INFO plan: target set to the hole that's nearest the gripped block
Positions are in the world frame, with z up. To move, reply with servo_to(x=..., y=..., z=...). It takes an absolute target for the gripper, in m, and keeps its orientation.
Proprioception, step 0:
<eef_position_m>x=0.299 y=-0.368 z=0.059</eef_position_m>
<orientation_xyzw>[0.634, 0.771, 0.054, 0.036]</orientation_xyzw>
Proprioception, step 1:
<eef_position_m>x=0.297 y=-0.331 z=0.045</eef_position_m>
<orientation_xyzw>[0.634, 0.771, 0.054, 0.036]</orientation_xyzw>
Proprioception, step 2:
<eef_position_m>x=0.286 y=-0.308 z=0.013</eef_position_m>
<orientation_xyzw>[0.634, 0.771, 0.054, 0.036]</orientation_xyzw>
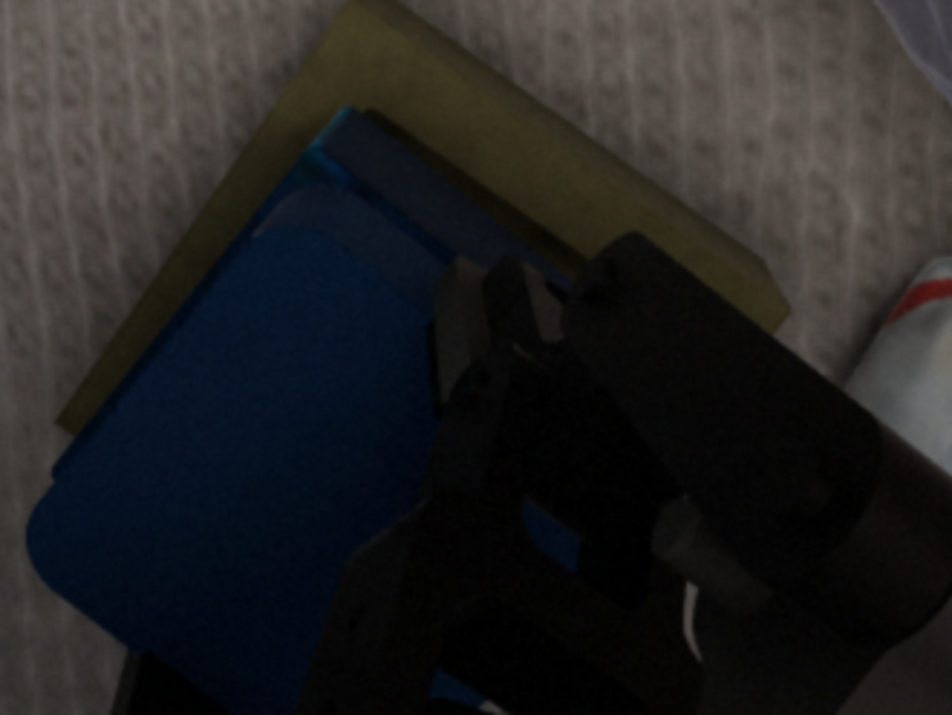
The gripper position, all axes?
x=0.286 y=-0.308 z=0.013

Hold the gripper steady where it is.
servo_to(x=0.286, y=-0.308, z=0.013)
